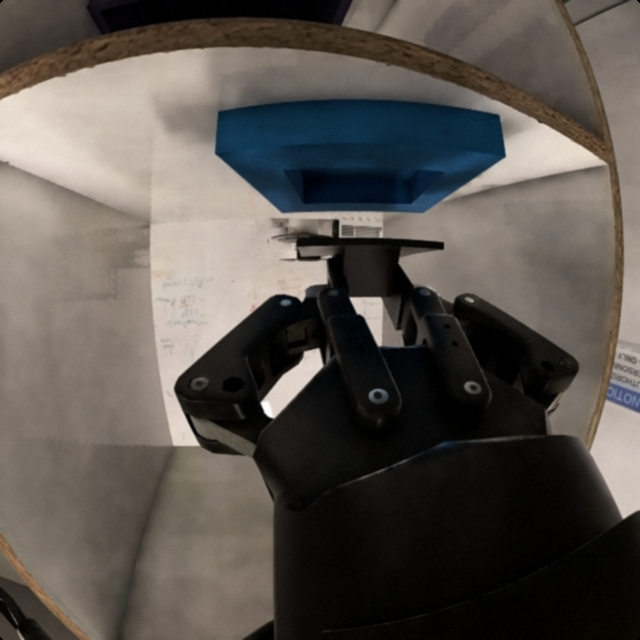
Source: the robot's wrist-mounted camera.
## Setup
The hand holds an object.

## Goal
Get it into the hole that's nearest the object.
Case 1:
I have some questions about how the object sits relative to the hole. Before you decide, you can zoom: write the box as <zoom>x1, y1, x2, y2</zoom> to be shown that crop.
<zoom>230, 50, 550, 370</zoom>
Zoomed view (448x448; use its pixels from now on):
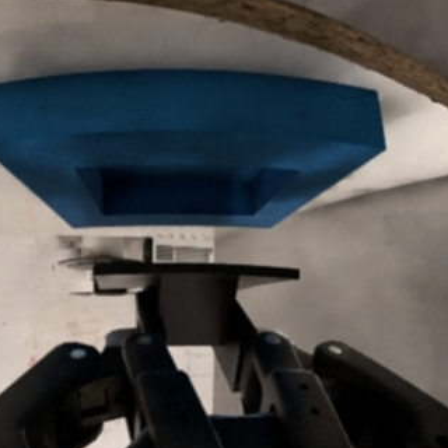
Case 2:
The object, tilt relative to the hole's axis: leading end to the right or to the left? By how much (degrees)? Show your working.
Leading end at (183, 271)
20 mm back along its center line: (183, 324)
If it were straight, that would be at (183, 323)
The difference has a component of 0.0 px to the right
At about 2.61 px/mm, that's 0.0 / 2.61 = 0.0 mm
Its back end leans asin(0.0 / 20) = 0° that way
Answer: 0°
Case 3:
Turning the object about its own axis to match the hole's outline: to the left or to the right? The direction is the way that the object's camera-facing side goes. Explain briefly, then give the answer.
Across its leading end, its midline runs from (96, 271) to (264, 274)
Matched to the hole, that would run from (97, 272) to (267, 273)
So it's rolled about 6° to the right
Answer: left
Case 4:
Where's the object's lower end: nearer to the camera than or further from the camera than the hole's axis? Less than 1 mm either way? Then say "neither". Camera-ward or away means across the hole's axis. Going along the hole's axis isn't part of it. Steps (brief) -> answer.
Leading end at (183, 271), hole at (183, 194)
Gap along the axis ≈ 28.2 mm
Pushed straight in, it lands at (182, 200)
Its miss has a component of 6.1 px further from the camera
Scale that way ≈ 0.65 px/mm
Offset = 6.1 / 0.65 = 9.4 mm
Answer: further
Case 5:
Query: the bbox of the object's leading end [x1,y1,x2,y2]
[93, 260, 300, 280]
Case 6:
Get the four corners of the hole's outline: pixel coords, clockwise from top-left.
(73, 167), (301, 170), (253, 216), (102, 215)
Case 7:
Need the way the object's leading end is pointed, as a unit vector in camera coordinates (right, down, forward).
[-0.01, -0.99, -0.14]
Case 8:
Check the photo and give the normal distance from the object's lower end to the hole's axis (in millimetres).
9.3
